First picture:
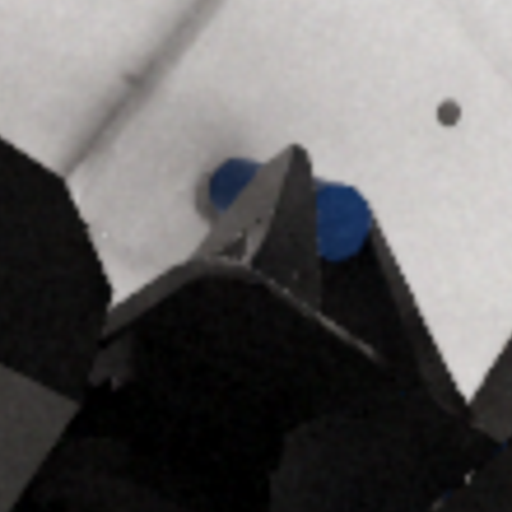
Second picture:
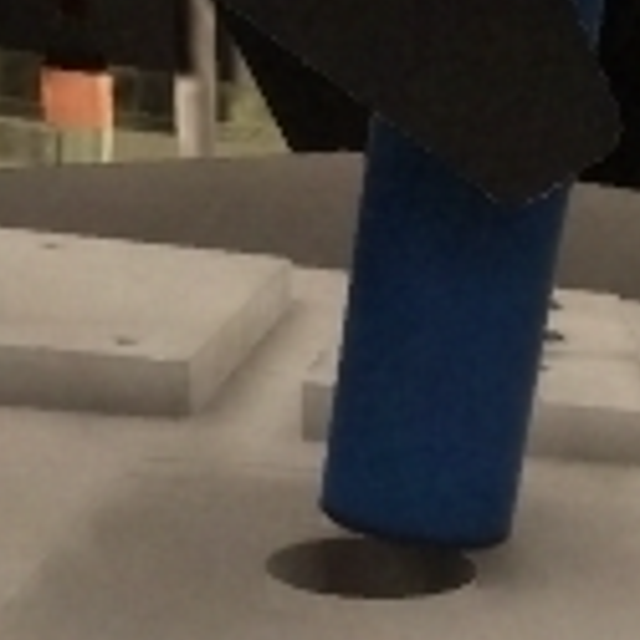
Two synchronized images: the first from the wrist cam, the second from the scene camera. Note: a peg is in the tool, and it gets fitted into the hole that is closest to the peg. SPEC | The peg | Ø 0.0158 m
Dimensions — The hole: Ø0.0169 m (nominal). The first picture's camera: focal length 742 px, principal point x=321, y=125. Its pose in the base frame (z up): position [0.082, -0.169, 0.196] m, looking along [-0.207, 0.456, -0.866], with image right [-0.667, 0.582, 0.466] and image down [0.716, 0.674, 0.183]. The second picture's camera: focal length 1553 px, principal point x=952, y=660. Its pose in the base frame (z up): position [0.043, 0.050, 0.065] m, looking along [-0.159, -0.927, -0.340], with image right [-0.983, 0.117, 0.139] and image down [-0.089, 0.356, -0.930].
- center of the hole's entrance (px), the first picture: x=225, y=196
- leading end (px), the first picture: x=236, y=187
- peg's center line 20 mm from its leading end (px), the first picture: x=272, y=200
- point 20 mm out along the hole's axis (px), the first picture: x=255, y=218
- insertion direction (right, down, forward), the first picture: [-0.47, -0.18, 0.87]
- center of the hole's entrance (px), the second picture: x=373, y=565
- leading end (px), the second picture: x=416, y=524
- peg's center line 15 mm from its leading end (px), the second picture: x=442, y=355
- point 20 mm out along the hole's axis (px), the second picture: x=376, y=335
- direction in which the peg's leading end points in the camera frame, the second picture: [-0.24, 0.93, 0.28]
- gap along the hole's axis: 3.7 mm
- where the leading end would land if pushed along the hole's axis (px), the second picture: x=415, y=565
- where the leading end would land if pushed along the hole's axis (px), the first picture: x=231, y=184

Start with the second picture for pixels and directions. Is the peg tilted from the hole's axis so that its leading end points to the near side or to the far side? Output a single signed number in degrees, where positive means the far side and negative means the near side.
-1.3

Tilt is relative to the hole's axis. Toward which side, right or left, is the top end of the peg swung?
right

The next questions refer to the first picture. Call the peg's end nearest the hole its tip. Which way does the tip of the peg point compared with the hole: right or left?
Left

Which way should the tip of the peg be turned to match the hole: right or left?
Right
